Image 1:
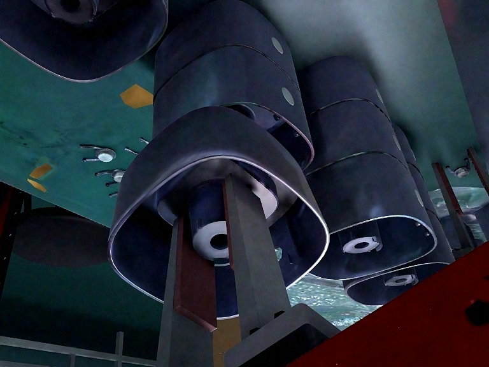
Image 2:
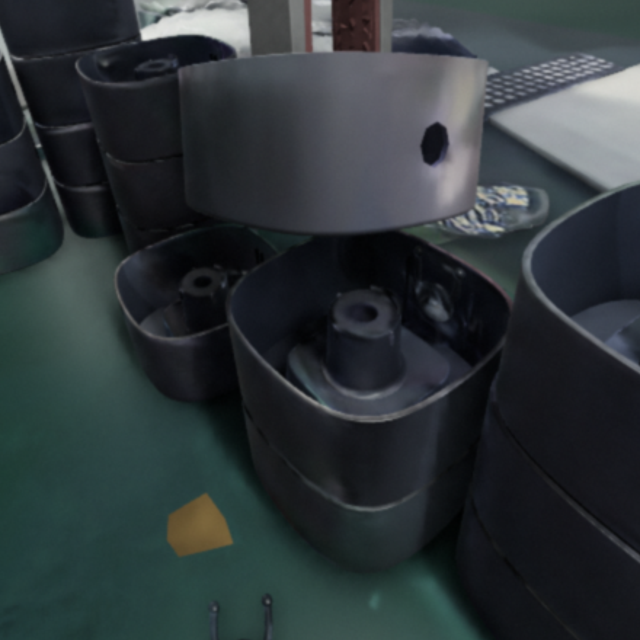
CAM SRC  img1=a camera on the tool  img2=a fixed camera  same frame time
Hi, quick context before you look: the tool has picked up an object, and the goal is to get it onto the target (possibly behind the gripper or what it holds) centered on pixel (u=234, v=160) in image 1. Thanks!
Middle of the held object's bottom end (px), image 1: (214, 189)
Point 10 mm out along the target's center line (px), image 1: (235, 175)
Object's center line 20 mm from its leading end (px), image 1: (217, 215)
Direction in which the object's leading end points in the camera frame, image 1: [-0.13, -0.58, 0.81]
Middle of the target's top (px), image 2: (364, 300)
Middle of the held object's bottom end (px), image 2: (325, 204)
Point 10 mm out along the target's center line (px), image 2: (365, 277)
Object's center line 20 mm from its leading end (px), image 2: (325, 142)
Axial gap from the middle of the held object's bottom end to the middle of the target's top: 28.3 mm
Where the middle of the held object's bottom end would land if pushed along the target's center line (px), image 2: (327, 273)
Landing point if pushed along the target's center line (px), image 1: (211, 145)

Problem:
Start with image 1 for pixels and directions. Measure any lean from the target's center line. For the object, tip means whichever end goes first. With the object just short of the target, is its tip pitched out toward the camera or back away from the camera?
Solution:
Back away from the camera

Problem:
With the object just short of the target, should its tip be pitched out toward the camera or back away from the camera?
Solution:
Out toward the camera

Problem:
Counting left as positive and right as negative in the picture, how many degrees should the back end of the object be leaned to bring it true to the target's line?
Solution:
2.7°

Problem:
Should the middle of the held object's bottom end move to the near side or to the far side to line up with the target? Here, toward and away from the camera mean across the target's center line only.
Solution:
Far side

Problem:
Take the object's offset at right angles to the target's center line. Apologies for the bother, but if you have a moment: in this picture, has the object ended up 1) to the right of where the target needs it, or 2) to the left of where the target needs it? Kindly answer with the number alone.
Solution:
2

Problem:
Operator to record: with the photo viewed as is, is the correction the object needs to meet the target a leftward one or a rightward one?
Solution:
Rightward
